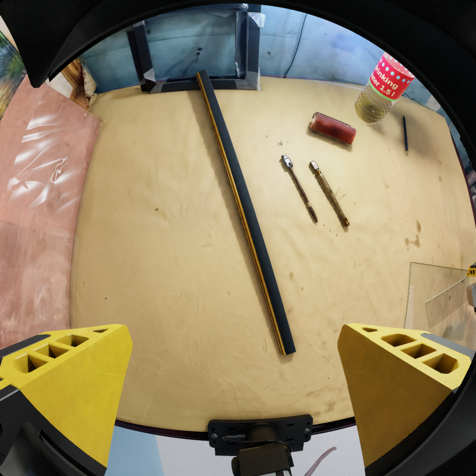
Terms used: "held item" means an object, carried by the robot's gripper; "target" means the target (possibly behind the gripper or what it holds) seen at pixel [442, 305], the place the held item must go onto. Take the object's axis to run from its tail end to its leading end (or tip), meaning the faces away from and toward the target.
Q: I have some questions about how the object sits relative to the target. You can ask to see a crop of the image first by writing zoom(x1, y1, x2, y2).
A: zoom(306, 230, 476, 400)
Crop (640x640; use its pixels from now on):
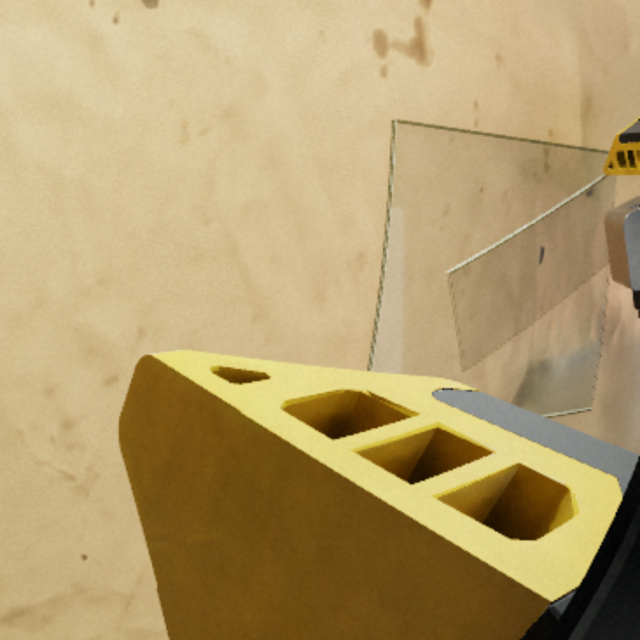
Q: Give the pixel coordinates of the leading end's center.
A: (577, 242)
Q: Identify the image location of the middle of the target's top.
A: (512, 283)
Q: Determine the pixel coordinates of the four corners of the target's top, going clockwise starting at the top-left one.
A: (392, 118), (616, 151), (591, 411), (354, 441)
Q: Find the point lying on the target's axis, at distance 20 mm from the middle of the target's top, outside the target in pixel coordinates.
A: (534, 284)
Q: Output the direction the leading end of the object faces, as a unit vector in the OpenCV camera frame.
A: [-0.04, 0.23, 0.97]
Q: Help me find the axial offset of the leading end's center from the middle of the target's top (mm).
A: 59.8 mm
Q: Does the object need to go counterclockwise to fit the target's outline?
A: No
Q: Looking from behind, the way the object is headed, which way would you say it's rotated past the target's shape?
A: Counterclockwise.
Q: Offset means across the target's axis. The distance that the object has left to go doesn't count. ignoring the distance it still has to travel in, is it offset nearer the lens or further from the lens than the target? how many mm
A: nearer the lens, 8.3 mm
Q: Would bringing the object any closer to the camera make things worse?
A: Yes
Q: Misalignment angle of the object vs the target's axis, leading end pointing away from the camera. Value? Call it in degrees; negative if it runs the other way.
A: -2
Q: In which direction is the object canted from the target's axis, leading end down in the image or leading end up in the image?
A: Down
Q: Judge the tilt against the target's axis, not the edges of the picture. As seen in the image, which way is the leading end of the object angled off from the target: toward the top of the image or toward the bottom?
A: bottom
